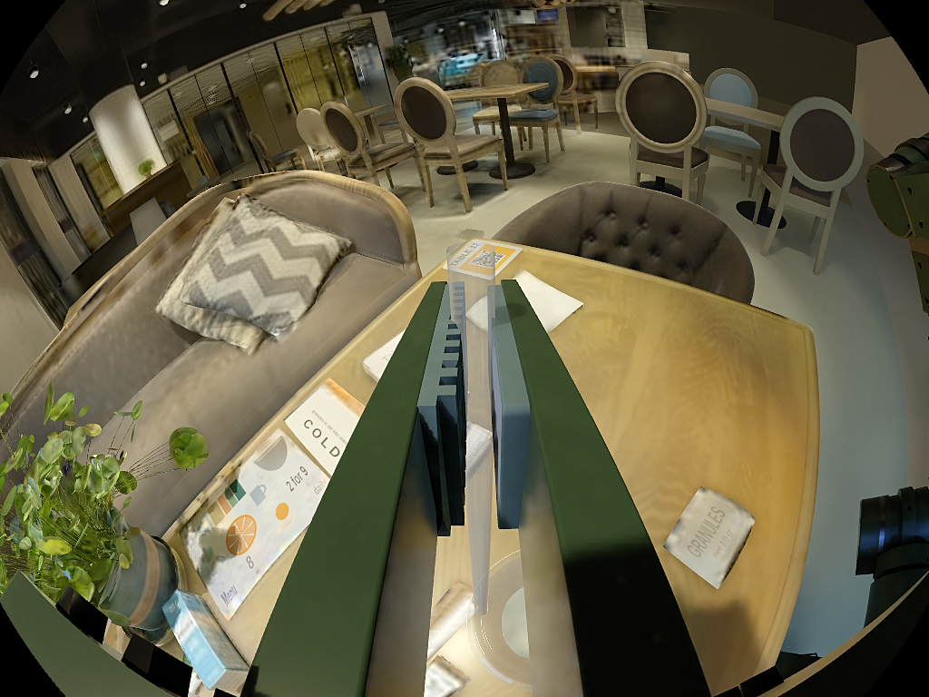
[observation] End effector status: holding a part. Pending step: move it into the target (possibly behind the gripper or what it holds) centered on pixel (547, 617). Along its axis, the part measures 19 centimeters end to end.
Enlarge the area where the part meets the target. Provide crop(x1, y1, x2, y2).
crop(290, 307, 680, 697)
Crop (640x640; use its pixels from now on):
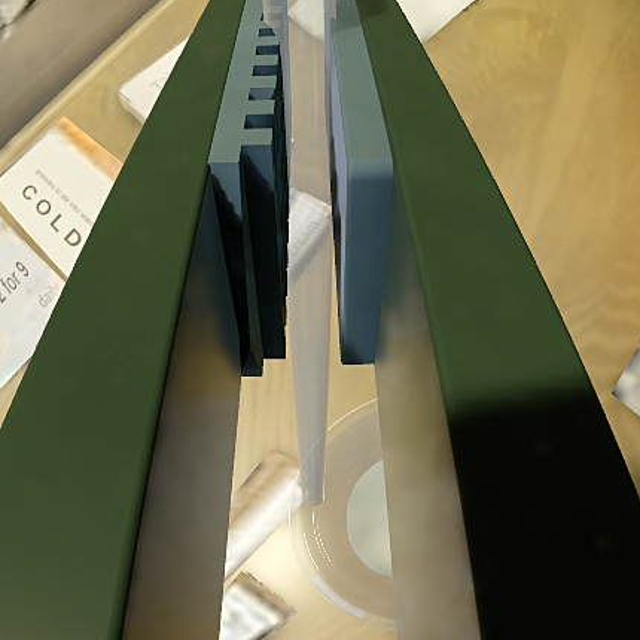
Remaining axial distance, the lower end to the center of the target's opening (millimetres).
Unclear when looking along the axis: roughly 0 to 16 mm. A side view would help.
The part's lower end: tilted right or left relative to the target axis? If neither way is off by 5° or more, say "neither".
Left
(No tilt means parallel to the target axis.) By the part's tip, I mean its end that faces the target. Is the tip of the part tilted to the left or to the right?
The tip is tilted to the left.
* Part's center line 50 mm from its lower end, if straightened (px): (285, 485)
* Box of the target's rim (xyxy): [325, 421, 517, 598]
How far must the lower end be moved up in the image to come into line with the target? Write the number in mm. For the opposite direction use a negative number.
-7
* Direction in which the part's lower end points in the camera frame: [0.04, 0.82, 0.57]
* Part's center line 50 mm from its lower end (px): (312, 453)
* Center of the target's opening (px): (421, 509)
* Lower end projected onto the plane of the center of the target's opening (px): (315, 497)
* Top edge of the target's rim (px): (415, 421)
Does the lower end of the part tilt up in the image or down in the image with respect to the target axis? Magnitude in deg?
Down, 10°
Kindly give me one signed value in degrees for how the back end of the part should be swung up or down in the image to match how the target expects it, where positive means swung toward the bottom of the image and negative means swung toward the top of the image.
+10°
